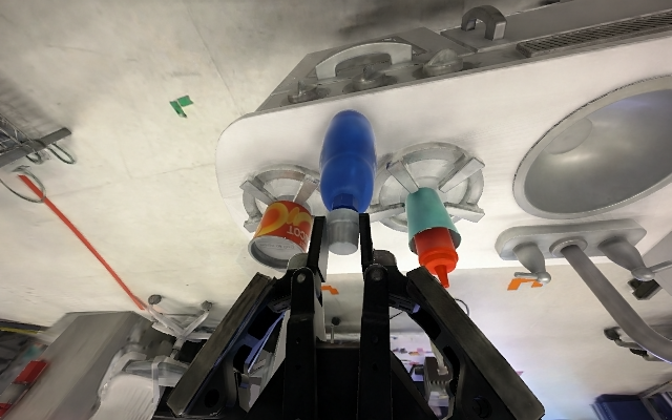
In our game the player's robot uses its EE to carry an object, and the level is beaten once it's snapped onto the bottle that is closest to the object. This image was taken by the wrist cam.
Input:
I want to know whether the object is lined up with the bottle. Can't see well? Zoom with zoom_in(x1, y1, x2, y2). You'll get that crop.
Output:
zoom_in(280, 150, 390, 260)
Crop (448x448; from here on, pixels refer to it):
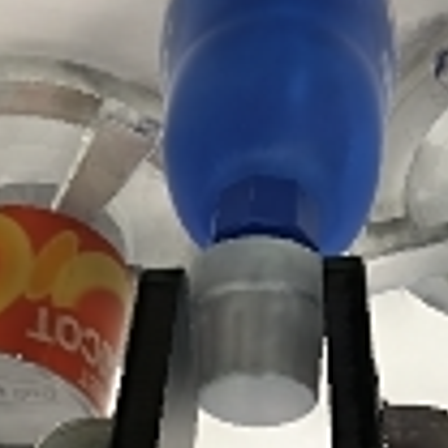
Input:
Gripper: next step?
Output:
Swing the object's back end 3° left and 10° to the near side, pivoting on its leading end. Then slide it straight on.
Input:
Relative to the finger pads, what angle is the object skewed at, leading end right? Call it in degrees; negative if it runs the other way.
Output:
1
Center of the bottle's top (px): x=262, y=257
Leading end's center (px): x=259, y=277
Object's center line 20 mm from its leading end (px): x=257, y=383
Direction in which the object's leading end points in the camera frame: [0.04, -0.80, 0.59]
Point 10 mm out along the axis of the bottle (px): x=259, y=299
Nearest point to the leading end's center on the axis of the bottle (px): x=260, y=277
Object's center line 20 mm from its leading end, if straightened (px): x=251, y=369
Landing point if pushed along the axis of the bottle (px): x=260, y=258
